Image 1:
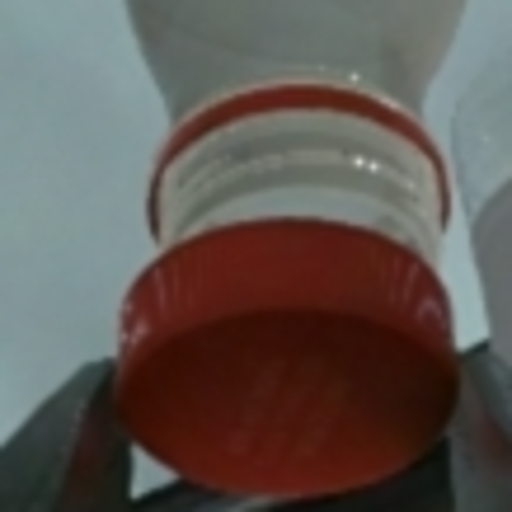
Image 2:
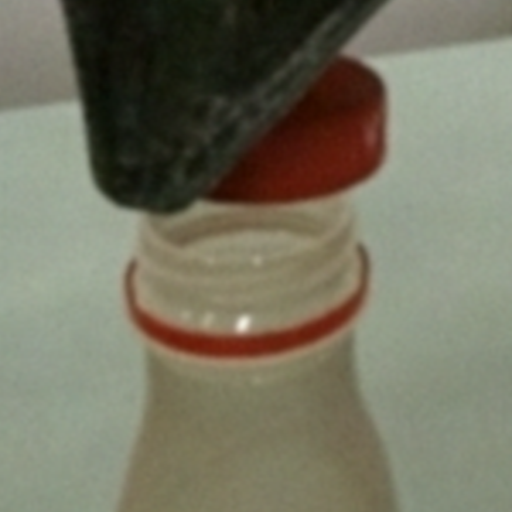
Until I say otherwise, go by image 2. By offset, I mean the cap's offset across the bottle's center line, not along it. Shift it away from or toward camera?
Toward

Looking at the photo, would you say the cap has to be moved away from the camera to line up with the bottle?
No

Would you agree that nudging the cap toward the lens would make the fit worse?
No

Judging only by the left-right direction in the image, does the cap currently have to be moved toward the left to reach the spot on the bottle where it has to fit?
Yes

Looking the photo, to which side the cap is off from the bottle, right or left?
Right

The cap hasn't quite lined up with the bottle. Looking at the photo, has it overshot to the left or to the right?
It has overshot to the right.
